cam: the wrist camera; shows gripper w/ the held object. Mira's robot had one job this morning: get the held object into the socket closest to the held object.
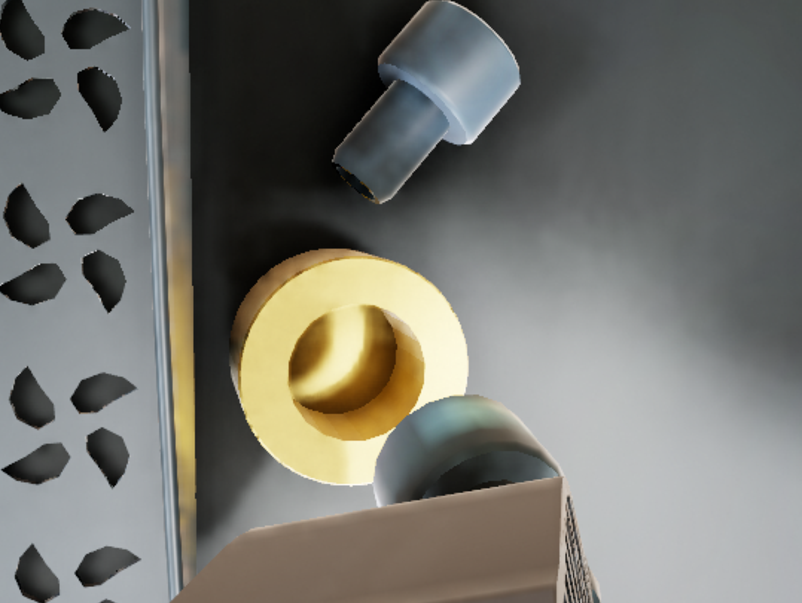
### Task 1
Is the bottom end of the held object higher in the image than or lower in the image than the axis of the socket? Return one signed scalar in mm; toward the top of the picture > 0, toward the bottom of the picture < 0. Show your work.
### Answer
Leading end at (451, 466), socket at (358, 373)
Gap along the axis ≈ 30.4 mm
Pushed straight in, it lands at (393, 411)
Its miss has a component of 41.0 px toward the bottom of the picture
Scale that way ≈ 6.41 px/mm
Offset = 41.0 / 6.41 = 6.4 mm
=> -6.4
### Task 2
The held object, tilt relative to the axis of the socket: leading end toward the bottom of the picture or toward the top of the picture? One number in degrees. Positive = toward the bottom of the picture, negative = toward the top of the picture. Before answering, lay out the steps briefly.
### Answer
Leading end at (451, 466)
10 mm back along its center line: (478, 508)
If it were straight, that would be at (477, 491)
The difference has a component of 18.1 px toward the bottom of the picture
At about 8.52 px/mm, that's 18.1 / 8.52 = 2.1 mm
Its rear end leans asin(2.1 / 10) = 12° that way, so its leading end points toward the top of the picture
=> -12
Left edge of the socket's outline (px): (287, 377)
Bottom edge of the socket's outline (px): (359, 441)
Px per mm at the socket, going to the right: 6.5
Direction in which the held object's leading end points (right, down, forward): [-0.31, -0.33, 0.89]
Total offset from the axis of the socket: 8.4 mm
